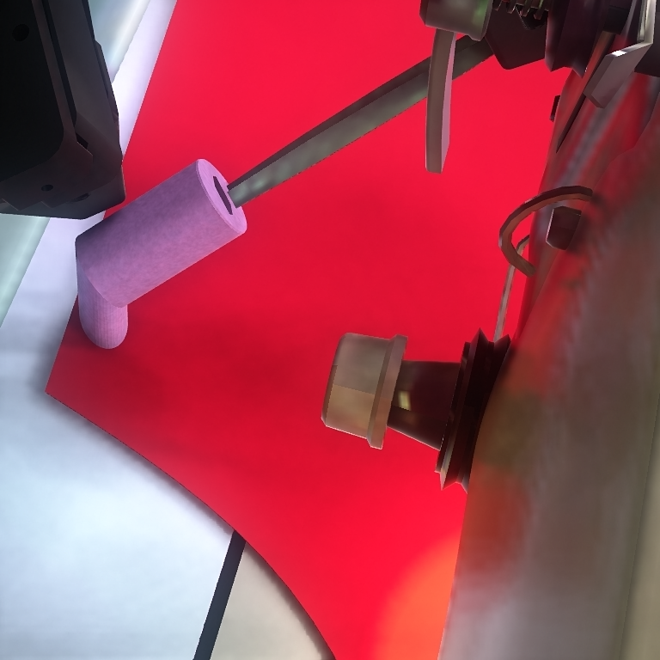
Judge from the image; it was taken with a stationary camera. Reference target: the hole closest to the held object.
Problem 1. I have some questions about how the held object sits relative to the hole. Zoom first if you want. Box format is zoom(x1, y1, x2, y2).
zoom(190, 130, 330, 270)
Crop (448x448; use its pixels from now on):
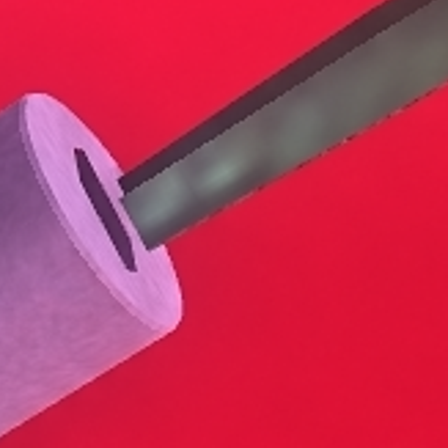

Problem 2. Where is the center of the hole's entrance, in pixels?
(105, 209)

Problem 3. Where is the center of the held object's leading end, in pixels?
(130, 217)

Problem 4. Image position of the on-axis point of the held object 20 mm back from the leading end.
(334, 92)

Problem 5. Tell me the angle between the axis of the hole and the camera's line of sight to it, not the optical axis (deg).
75

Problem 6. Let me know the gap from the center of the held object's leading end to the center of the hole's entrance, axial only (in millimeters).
1.9

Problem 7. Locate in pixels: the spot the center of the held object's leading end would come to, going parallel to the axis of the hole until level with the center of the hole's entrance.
(110, 229)

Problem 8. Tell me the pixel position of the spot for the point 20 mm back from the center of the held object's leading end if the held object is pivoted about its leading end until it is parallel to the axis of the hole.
(329, 93)

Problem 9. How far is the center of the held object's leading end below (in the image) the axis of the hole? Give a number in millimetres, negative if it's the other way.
1.7

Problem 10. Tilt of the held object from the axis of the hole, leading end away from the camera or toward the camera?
Toward

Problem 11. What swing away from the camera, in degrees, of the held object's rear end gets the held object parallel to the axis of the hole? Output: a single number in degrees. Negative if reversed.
-8

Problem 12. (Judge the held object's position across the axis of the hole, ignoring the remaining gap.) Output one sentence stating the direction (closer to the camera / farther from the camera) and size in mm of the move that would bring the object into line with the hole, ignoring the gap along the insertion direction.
Move it 1.8 mm farther from the camera.

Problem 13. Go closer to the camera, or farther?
Farther.
